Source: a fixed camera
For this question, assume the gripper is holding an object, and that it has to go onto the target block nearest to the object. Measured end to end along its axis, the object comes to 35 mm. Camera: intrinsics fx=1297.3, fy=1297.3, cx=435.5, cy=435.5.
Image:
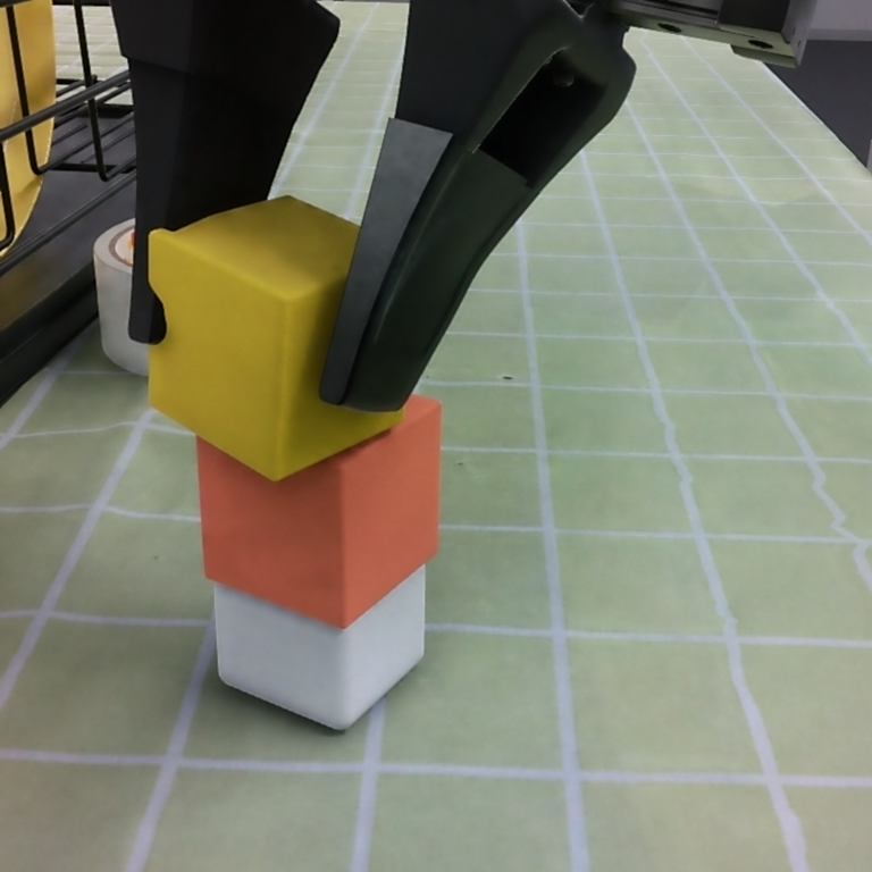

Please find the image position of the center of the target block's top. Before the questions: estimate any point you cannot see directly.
(321, 409)
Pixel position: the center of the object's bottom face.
(277, 415)
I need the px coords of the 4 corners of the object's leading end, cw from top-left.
(146, 407), (279, 356), (405, 423), (274, 485)
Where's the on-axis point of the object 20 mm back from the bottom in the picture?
(282, 318)
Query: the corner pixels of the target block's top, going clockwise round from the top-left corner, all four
(191, 420), (302, 361), (444, 398), (342, 466)
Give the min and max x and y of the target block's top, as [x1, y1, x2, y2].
[191, 361, 444, 466]
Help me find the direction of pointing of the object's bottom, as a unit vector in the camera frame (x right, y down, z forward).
[-0.11, 0.86, 0.50]
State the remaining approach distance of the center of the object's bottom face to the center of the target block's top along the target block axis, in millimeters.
3 mm
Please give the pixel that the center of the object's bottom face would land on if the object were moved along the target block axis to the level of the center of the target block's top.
(278, 430)
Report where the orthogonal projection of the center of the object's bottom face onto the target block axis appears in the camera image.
(320, 394)
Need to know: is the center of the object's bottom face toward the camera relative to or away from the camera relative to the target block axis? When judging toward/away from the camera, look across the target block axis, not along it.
toward
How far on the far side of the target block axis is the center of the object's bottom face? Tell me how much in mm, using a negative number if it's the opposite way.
-9
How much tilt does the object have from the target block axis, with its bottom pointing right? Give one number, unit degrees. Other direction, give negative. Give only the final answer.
-5
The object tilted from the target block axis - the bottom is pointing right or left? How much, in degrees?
left, 5 degrees
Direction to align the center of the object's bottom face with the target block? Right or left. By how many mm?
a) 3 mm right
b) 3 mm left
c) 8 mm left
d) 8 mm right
d
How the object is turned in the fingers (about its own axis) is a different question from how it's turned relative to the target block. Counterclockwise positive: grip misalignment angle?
-12°
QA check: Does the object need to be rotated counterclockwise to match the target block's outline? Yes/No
Yes
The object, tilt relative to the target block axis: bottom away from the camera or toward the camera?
away
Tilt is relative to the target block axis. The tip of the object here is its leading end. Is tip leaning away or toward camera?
away
